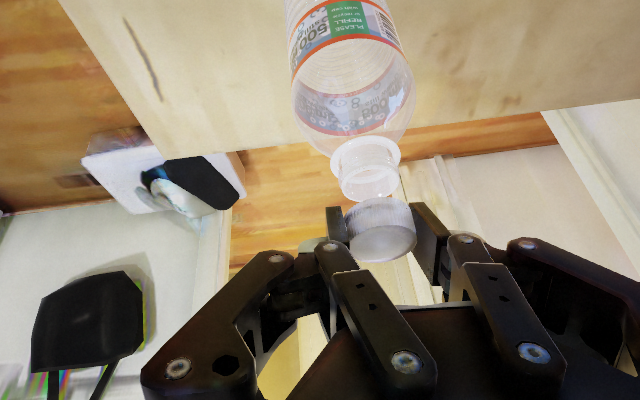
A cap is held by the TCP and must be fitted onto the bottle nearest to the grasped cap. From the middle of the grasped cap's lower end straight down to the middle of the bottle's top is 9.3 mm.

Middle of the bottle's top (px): (370, 185)
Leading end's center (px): (376, 218)
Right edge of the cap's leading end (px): (411, 211)
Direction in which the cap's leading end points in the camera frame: [-0.07, -0.77, 0.64]

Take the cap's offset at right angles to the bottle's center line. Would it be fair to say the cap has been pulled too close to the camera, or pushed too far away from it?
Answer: pushed

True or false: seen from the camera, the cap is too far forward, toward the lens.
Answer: False

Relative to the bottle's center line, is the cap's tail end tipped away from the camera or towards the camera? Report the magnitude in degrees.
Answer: Towards, 5 degrees
